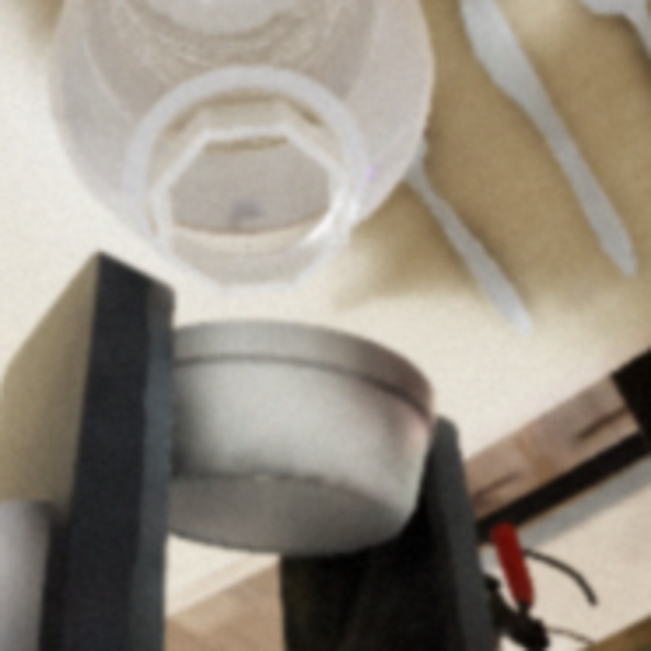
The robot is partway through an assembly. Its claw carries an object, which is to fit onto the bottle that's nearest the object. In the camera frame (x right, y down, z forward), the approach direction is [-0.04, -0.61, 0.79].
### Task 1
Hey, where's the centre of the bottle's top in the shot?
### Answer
(252, 215)
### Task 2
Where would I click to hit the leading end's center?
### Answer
(272, 401)
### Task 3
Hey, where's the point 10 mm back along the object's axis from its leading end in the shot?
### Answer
(261, 503)
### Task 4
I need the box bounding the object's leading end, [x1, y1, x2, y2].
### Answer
[112, 317, 434, 461]
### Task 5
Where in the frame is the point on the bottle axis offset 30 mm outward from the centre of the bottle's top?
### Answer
(272, 380)
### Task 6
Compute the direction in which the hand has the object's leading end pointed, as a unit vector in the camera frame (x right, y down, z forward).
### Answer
[0.11, -0.86, 0.49]
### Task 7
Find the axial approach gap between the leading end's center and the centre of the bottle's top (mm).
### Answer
28.6
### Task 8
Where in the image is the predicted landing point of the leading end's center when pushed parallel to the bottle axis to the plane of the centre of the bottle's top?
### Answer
(253, 242)
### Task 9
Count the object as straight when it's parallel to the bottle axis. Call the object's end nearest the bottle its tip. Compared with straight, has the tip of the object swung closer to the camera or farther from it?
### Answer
closer
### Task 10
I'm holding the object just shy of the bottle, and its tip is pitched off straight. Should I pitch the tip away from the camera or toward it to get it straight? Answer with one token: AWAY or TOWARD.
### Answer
AWAY
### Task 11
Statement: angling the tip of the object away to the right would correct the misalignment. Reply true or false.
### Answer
false
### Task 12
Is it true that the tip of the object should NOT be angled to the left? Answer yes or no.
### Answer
no
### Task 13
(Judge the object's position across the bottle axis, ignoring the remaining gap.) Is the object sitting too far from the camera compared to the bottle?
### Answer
Yes
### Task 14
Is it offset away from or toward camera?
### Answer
Away
